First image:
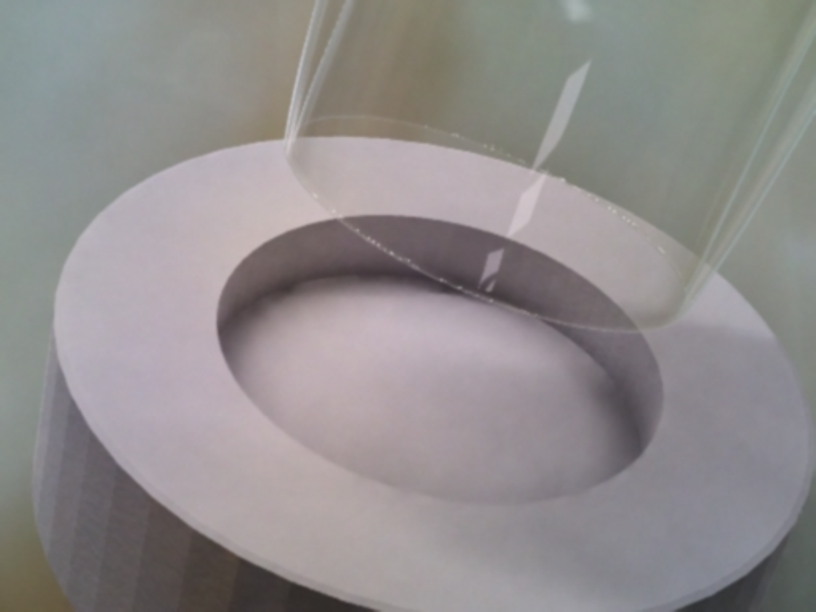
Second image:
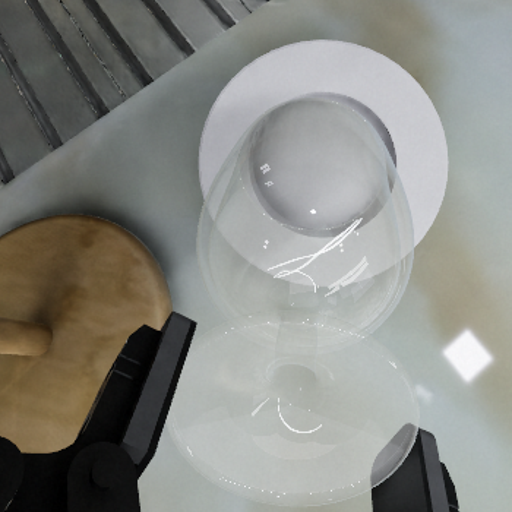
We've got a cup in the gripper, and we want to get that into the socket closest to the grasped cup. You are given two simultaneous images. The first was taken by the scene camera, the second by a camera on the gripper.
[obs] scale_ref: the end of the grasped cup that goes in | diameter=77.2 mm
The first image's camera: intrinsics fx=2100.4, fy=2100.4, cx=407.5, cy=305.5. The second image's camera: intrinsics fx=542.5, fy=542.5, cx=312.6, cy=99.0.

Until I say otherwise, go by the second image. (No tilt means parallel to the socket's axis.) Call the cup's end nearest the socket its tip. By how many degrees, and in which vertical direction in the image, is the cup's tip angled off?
15° up
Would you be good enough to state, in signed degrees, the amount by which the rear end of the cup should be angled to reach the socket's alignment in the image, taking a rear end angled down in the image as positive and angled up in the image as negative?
-15°
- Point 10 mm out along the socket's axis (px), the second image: (322,169)
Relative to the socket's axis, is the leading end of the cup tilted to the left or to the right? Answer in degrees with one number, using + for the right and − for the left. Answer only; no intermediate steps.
1
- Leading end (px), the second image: (311,167)
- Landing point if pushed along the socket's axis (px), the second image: (313,154)
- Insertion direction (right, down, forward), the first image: [-0.20, 0.79, 0.58]
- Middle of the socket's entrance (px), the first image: (442,347)
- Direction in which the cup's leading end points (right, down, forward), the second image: [0.04, -0.34, 0.94]
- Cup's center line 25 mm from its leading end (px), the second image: (309,192)
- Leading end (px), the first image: (488,218)
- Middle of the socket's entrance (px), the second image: (322,165)
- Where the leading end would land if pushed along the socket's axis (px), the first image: (445,375)
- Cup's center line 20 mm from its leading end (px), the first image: (534,112)
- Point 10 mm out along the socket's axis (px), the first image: (454,303)
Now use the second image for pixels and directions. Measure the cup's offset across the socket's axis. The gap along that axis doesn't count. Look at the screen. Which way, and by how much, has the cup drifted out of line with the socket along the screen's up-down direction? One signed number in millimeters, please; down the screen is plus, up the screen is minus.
-6.3 mm
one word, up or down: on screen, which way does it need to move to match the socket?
down
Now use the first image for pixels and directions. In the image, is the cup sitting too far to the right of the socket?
Yes
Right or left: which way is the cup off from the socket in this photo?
It's off to the right.
